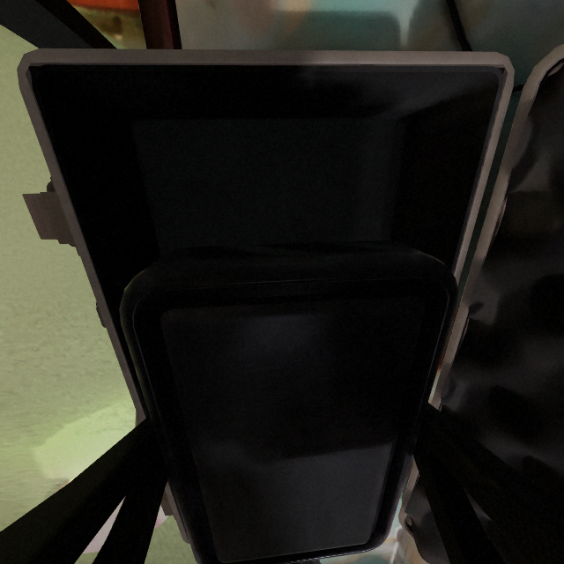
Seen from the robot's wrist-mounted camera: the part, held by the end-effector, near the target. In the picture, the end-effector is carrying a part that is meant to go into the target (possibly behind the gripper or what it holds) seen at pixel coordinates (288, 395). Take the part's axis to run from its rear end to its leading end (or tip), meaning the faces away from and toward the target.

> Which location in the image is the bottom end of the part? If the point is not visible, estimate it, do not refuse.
[290, 413]
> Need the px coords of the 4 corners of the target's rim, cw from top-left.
[29, 69], [505, 70], [387, 518], [190, 542]
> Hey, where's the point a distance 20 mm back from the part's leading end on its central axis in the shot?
[297, 465]
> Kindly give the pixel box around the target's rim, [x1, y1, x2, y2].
[29, 69, 505, 542]
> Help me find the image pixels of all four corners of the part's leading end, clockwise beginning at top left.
[139, 248], [426, 238], [369, 500], [206, 521]
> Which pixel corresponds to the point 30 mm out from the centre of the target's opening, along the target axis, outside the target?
[296, 459]
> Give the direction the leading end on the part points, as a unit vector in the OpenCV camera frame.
[-0.09, -0.37, 0.92]
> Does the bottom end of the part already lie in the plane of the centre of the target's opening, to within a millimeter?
no
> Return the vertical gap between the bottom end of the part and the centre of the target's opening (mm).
16.5 mm
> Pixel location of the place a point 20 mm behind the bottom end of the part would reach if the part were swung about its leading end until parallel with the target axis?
[296, 465]
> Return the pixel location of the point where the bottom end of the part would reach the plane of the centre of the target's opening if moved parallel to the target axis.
[286, 383]
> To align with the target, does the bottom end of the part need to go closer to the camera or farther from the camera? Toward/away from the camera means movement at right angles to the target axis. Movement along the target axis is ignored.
farther
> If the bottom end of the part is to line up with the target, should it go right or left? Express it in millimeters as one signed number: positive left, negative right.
-0.4
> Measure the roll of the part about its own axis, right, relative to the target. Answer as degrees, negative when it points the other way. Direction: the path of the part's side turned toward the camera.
+1
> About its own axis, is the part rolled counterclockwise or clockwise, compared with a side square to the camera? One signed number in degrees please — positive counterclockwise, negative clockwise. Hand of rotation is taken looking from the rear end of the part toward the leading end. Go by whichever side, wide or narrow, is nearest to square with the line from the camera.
-6
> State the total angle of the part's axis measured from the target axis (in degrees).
1 degree
